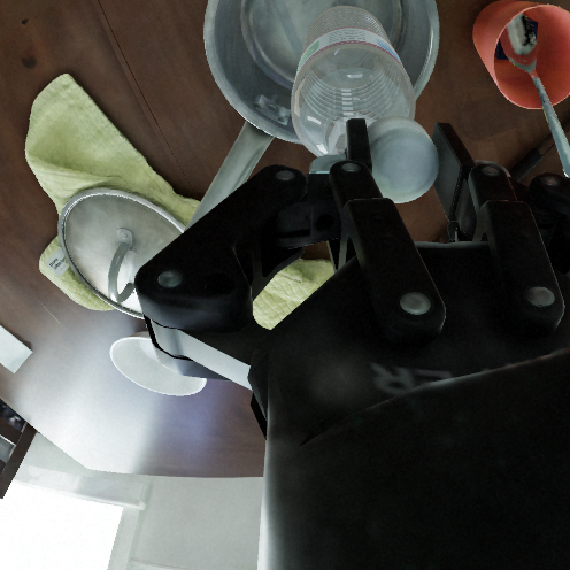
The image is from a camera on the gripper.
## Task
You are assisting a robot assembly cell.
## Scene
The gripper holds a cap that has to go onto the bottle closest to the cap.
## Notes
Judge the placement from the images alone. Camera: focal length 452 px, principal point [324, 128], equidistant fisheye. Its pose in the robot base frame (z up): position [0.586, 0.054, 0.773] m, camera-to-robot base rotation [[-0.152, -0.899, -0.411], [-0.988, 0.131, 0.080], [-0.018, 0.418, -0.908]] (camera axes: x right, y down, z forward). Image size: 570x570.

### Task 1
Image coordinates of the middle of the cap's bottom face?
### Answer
[393, 151]
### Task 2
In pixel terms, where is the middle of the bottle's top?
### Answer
[358, 152]
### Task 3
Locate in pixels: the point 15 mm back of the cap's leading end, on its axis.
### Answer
[400, 166]
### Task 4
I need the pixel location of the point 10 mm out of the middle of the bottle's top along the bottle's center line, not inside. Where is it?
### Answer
[359, 164]
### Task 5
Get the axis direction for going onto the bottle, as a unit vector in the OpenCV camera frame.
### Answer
[0.02, -0.42, 0.91]
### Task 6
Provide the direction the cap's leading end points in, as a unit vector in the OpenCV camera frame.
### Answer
[-0.01, -0.29, 0.96]
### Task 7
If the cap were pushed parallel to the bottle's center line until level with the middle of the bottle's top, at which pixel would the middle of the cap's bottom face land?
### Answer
[391, 141]
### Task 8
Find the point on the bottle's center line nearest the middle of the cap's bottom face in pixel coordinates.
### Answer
[359, 163]
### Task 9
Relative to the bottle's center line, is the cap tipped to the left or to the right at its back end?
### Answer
Right
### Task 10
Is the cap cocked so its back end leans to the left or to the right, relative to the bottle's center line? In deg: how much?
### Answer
Right, 3°
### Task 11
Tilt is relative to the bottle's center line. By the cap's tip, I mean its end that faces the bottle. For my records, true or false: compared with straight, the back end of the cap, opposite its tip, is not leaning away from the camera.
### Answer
True
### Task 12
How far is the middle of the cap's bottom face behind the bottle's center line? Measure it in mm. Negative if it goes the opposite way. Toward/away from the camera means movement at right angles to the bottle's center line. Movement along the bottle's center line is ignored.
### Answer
-2
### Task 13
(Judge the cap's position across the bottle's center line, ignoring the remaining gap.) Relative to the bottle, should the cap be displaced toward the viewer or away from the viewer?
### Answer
Away from the viewer
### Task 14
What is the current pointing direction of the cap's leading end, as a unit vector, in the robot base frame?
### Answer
[-0.13, 0.04, -0.99]
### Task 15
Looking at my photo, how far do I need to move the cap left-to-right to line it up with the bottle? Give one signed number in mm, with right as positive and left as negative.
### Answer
-14 mm
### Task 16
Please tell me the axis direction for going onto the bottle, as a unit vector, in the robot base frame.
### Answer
[0.00, 0.00, -1.00]
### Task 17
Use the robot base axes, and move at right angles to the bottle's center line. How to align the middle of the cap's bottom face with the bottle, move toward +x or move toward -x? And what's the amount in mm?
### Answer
-x, 3 mm
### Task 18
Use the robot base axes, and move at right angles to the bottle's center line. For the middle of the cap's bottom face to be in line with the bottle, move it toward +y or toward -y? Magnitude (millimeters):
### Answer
+y, 14 mm
